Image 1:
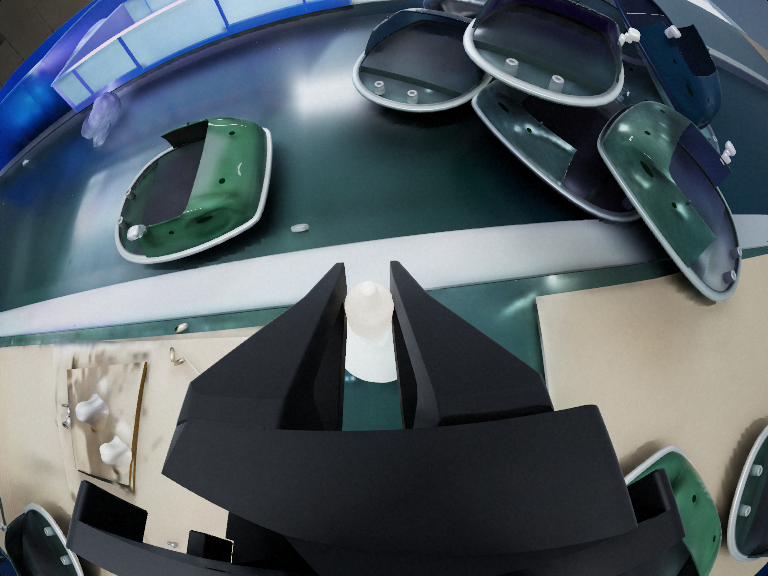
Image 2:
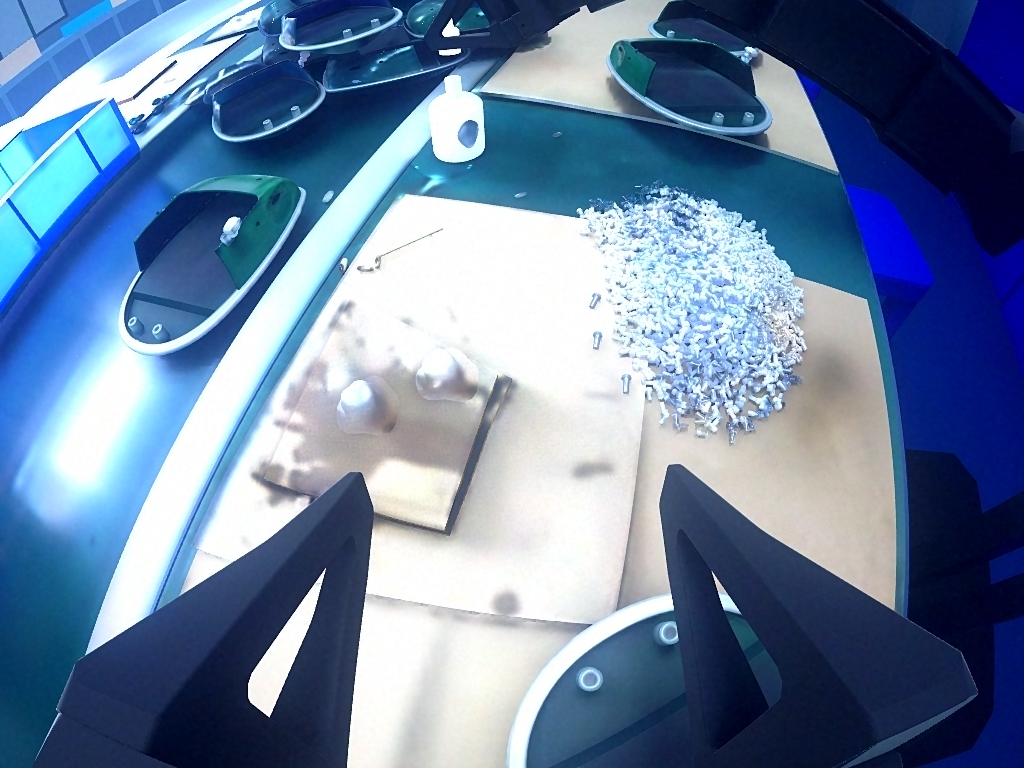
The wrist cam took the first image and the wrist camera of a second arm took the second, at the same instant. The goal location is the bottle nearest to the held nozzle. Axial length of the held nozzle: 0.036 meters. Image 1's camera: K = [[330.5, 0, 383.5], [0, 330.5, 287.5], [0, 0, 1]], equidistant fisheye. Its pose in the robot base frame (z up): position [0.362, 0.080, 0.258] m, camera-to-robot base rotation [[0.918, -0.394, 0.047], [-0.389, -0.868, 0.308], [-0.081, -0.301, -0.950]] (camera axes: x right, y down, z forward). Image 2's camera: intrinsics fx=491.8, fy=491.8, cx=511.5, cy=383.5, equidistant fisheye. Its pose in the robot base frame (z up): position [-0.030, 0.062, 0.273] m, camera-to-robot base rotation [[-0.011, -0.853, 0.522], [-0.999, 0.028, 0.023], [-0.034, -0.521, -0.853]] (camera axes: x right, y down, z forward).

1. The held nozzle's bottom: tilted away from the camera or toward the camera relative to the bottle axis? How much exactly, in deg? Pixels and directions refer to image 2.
toward, 5°
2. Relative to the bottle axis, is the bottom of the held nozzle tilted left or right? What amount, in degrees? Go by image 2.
left, 1°
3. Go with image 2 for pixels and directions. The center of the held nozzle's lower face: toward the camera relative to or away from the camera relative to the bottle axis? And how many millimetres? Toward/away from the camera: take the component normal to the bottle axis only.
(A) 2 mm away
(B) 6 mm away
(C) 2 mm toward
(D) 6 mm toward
A
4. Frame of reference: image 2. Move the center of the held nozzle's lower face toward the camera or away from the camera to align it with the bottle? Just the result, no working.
toward
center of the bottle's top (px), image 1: (371, 329)
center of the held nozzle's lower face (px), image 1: (369, 317)
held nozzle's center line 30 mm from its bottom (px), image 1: (365, 292)
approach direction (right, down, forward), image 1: [0.08, 0.30, 0.95]
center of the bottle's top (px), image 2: (452, 78)
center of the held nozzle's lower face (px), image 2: (449, 52)
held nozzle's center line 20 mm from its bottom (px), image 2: (447, 29)
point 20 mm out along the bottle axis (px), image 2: (449, 56)
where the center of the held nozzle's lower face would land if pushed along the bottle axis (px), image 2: (452, 76)
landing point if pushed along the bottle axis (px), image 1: (376, 327)
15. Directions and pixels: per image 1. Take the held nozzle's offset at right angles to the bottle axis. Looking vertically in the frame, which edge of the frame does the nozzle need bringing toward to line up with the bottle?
The bottom edge
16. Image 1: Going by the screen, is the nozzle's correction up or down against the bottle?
The correction is down on the screen.
